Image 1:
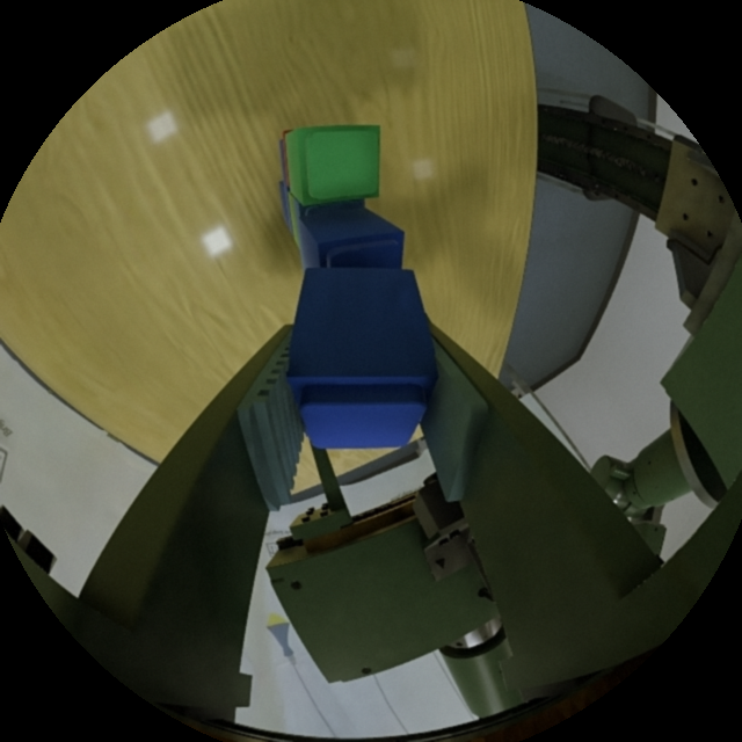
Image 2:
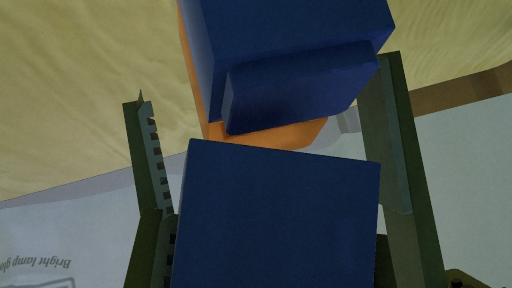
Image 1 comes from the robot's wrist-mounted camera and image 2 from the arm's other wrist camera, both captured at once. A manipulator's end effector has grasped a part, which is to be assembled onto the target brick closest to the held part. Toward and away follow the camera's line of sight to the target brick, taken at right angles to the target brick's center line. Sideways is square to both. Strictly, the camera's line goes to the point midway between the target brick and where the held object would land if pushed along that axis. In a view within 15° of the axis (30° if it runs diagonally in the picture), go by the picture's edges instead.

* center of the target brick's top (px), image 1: [368, 281]
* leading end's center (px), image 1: [358, 307]
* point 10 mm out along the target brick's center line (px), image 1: [379, 295]
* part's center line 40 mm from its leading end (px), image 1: [361, 418]
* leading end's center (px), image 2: [270, 163]
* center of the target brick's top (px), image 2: [298, 103]
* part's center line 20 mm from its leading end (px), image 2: [260, 270]
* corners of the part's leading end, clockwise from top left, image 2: [189, 137], [382, 162], [329, 182], [183, 164]
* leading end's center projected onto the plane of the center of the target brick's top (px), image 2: [258, 116]
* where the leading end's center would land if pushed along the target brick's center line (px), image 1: [349, 293]
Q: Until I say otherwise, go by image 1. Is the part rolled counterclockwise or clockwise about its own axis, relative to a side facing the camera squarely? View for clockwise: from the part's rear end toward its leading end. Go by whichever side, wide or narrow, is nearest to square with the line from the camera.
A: clockwise
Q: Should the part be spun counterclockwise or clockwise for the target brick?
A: Counterclockwise
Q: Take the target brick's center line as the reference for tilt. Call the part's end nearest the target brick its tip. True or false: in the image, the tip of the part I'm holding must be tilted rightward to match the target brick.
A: False
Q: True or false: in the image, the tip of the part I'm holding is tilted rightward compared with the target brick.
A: True
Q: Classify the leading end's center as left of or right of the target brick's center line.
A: left
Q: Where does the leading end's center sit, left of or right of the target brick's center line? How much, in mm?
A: left, 8.1 mm
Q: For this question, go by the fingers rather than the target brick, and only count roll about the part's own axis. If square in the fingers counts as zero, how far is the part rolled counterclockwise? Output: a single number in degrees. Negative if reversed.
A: -1
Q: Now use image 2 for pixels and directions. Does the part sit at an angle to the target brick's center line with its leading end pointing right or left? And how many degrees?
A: right, 20°
